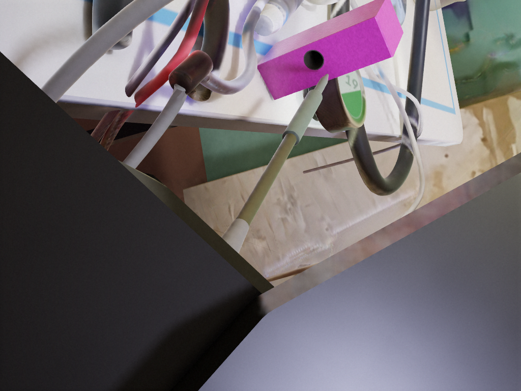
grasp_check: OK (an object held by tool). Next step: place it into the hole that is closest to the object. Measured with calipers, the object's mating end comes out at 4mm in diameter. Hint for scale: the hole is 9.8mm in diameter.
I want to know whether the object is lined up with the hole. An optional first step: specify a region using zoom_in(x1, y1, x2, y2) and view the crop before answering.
zoom_in(260, 20, 360, 120)
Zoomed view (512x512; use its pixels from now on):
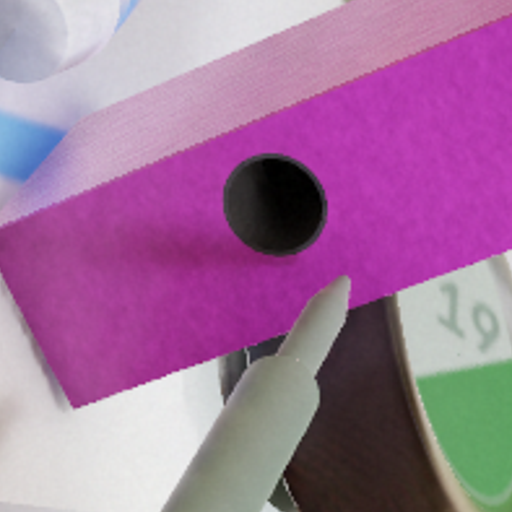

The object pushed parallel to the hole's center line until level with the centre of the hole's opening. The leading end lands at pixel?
[359, 254]

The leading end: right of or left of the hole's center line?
right

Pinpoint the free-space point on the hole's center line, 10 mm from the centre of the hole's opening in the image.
[246, 246]

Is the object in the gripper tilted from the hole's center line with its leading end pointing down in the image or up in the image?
down

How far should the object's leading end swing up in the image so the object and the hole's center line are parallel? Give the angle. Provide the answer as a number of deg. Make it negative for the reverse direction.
3

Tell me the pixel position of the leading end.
[343, 280]

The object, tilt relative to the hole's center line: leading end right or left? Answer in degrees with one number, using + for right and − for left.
-2

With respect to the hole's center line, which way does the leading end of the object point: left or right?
left

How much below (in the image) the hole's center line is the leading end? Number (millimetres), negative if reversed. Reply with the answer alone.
3.9

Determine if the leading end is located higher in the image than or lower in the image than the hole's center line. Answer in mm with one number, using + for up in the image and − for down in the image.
-3.9

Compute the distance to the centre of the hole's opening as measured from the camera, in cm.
29.3 cm

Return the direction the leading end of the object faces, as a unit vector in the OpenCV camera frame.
[0.31, -0.54, 0.78]

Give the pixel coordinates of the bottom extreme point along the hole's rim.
[271, 250]

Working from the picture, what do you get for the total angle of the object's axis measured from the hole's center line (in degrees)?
4
